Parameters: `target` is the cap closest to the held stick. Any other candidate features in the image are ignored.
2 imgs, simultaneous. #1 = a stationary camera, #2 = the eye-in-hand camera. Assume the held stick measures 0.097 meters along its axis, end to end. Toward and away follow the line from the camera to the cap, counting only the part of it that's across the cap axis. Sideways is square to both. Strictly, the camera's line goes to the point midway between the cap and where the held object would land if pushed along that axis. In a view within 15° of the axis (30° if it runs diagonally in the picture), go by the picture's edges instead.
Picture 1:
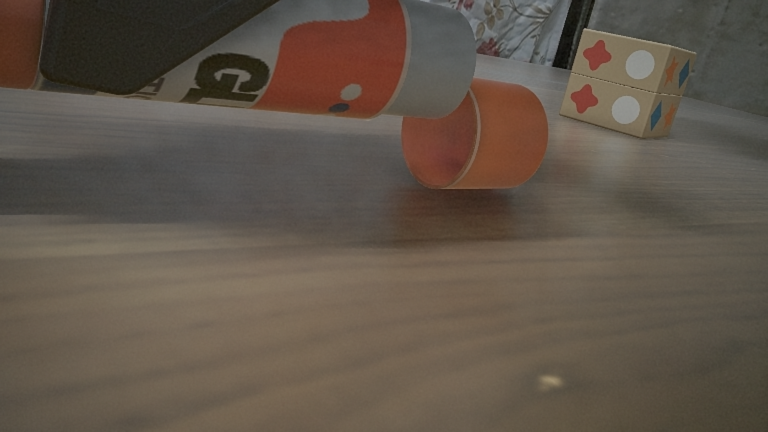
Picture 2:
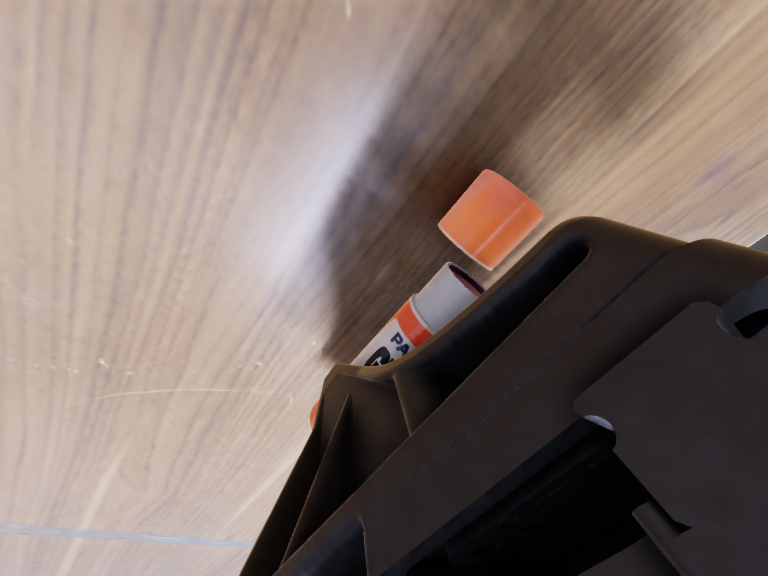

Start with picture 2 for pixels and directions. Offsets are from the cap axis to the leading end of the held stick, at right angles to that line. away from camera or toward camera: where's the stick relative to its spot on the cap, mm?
toward camera, 10.9 mm
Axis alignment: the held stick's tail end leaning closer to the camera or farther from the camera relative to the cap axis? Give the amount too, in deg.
0 deg
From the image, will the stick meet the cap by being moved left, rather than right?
Yes
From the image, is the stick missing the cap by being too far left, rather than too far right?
No
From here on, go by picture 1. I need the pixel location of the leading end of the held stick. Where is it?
(438, 64)
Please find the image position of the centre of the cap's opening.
(436, 131)
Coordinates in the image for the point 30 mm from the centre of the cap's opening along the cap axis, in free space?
(327, 123)
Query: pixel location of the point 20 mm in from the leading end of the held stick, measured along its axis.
(363, 51)
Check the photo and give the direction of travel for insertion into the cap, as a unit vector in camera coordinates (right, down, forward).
[0.81, -0.02, 0.59]
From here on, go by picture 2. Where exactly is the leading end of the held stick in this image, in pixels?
(472, 284)
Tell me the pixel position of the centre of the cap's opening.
(464, 246)
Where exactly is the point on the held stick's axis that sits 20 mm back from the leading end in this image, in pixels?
(435, 321)
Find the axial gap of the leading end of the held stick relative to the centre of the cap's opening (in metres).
0.0065
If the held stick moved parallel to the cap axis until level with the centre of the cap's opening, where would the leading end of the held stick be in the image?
(486, 270)
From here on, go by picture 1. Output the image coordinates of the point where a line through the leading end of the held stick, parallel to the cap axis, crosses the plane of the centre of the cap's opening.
(459, 67)
